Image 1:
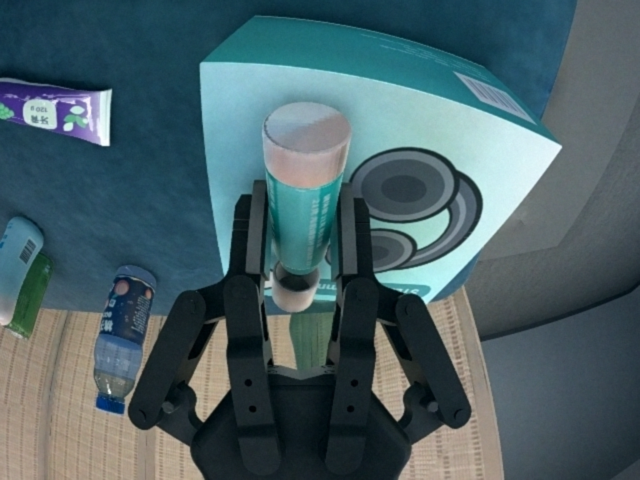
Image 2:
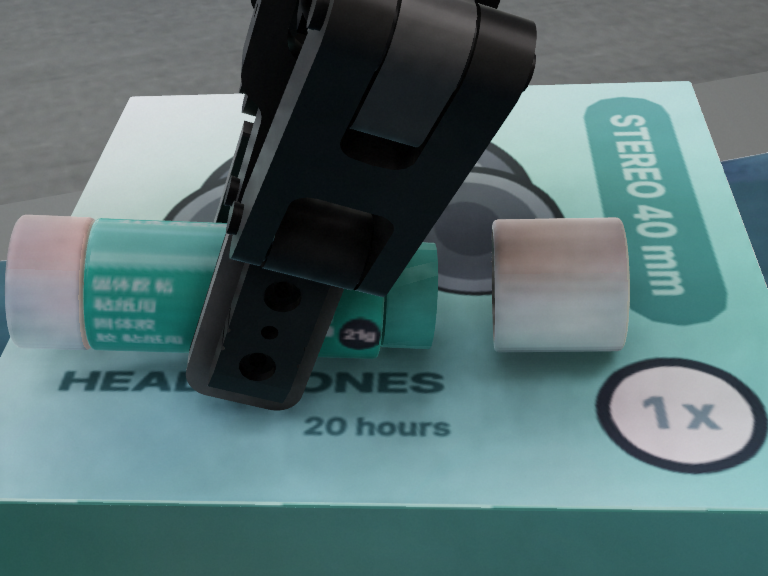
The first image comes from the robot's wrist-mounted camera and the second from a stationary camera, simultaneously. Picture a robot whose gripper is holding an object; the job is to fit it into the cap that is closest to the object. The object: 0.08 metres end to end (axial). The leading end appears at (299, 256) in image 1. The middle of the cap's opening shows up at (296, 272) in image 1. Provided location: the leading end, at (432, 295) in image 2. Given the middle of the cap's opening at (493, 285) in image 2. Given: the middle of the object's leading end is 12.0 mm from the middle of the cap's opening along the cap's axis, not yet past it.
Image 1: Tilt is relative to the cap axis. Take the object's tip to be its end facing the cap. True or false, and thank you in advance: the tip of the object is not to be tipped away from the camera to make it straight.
True
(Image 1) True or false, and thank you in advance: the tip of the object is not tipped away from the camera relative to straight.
False
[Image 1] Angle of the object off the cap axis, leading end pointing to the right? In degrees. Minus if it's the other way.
4
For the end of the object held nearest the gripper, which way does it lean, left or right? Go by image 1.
left
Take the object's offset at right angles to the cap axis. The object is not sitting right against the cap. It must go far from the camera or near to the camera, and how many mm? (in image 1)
Near to the camera, by 2.4 mm.
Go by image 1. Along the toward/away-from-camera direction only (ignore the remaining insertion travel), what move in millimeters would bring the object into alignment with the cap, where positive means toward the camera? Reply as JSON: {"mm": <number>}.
{"mm": 2.4}
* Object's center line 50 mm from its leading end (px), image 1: (303, 190)
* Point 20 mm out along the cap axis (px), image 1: (301, 250)
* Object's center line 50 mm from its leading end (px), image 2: (175, 286)
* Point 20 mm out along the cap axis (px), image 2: (390, 287)
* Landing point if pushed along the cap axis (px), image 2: (493, 295)
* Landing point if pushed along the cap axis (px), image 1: (297, 268)
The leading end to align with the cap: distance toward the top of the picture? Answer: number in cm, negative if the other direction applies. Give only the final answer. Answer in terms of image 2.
0.18
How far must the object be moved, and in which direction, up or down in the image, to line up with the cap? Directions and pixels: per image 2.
1.8 mm up
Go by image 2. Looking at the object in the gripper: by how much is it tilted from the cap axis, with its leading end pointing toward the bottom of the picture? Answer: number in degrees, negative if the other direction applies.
3
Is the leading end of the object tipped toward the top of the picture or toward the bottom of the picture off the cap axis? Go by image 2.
Down
